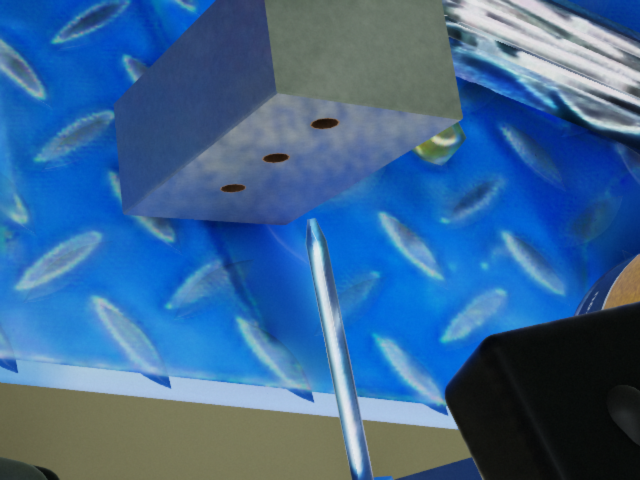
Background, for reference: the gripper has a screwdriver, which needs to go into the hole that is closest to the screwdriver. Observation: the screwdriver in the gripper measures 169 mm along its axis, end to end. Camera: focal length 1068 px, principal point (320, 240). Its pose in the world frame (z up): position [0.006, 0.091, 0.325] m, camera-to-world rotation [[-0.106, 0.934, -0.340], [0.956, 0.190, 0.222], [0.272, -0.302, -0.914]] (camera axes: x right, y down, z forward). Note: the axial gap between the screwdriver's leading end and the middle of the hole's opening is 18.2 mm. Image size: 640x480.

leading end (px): (311, 218)
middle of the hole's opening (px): (276, 158)
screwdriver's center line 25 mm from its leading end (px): (329, 309)
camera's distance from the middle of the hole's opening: 29.3 cm
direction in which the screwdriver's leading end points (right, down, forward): [-0.20, -0.98, 0.08]
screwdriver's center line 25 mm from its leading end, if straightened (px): (323, 308)
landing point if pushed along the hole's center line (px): (302, 156)
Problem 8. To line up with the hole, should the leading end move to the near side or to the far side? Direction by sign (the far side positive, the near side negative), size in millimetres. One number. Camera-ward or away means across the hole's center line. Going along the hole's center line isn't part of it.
-1.1
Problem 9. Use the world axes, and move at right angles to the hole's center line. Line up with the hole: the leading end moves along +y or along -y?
-y
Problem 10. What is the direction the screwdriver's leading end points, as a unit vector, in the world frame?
[-0.92, -0.36, 0.17]
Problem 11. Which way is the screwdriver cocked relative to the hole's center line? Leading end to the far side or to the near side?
near side
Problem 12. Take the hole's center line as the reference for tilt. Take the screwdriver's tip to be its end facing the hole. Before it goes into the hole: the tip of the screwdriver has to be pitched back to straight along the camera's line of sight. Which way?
Away from the lens
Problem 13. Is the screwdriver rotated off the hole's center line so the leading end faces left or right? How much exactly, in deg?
3.8° left
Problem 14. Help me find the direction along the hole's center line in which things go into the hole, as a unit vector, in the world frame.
[-0.97, -0.24, 0.00]
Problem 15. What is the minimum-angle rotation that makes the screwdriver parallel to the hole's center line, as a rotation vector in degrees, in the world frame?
[2, -10, -7]
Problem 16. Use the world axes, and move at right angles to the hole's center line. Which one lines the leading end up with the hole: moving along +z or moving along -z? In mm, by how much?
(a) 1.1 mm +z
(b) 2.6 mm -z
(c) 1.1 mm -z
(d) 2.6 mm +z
c
